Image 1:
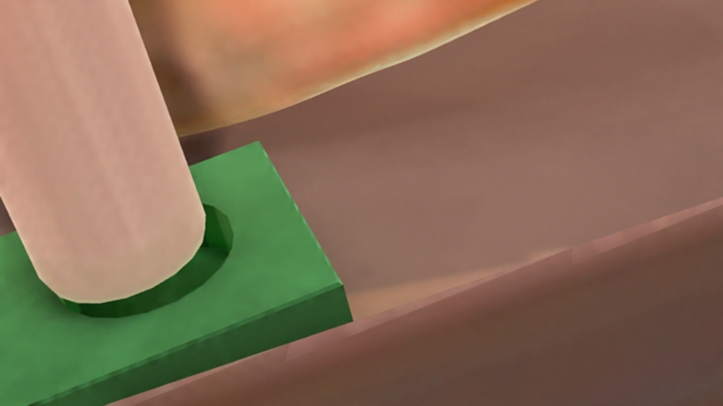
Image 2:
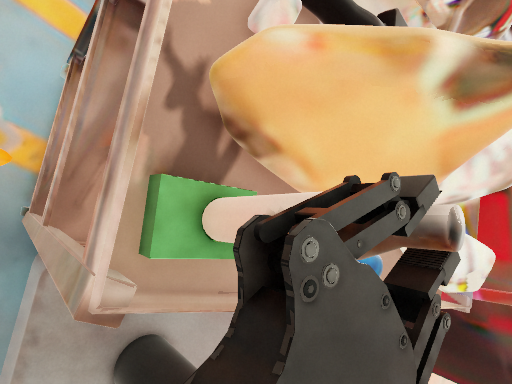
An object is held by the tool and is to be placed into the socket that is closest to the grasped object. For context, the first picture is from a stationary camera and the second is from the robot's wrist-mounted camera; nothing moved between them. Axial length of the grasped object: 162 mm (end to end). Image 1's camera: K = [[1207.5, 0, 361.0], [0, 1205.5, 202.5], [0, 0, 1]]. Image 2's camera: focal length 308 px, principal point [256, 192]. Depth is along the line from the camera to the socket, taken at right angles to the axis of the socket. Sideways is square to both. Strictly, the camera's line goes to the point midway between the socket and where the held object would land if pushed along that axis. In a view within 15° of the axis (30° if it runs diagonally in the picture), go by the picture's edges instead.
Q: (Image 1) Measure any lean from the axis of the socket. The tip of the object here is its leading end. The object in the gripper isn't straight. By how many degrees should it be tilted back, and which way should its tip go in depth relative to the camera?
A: 3°, tip away from the camera
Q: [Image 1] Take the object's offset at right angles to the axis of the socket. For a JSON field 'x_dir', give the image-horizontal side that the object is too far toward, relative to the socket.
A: left
